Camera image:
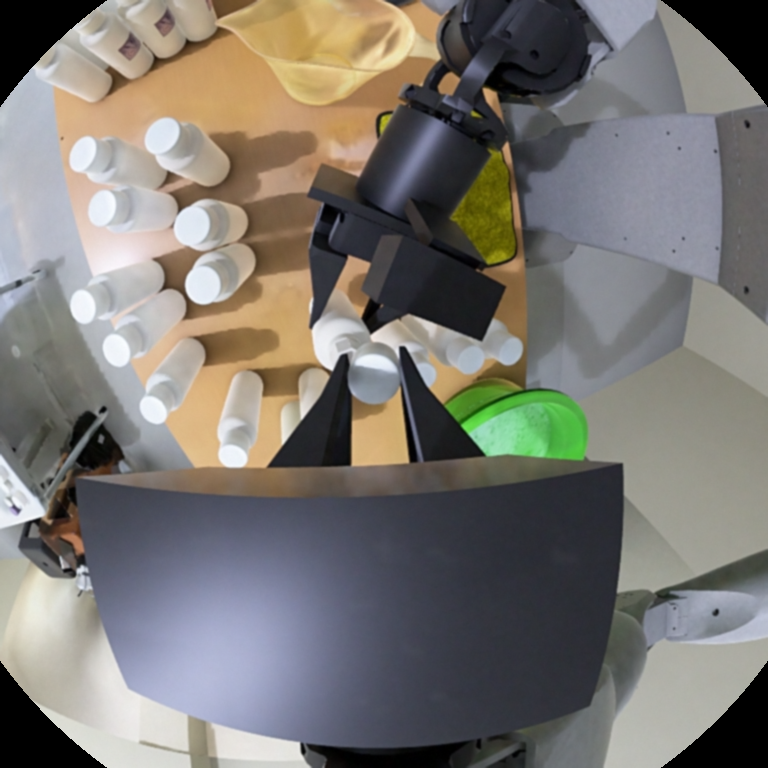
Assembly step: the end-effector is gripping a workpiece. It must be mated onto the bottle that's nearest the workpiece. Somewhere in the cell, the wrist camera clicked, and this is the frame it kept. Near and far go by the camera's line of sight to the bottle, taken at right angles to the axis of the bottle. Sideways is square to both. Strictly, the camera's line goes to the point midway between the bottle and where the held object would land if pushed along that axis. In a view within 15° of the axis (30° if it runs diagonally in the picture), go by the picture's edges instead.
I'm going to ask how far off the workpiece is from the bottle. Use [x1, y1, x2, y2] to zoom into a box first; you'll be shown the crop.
[310, 300, 430, 420]
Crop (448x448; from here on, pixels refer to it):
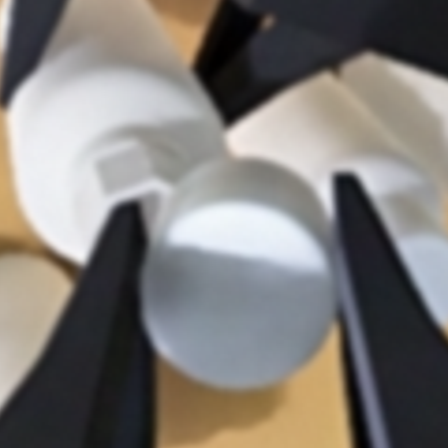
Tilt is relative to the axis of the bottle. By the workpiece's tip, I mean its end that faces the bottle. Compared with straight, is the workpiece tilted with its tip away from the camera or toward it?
It's tilted with its tip away from the camera.
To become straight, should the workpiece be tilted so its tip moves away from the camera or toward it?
It should be tilted so its tip moves toward the camera.
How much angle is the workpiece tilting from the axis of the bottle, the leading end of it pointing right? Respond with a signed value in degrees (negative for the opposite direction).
10.8
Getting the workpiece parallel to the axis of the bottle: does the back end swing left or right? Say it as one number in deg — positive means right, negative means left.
10.8
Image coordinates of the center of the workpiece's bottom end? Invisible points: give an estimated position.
[243, 242]
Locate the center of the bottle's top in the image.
[151, 243]
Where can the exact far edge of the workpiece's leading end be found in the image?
[275, 321]
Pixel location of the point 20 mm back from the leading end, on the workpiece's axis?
[239, 292]
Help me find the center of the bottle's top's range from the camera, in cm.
17.7 cm
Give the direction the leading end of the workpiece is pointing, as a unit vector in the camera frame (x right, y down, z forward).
[0.00, -0.37, 0.93]
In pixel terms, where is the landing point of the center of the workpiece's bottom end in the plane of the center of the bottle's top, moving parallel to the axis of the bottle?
[229, 216]
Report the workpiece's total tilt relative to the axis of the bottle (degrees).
15.9°
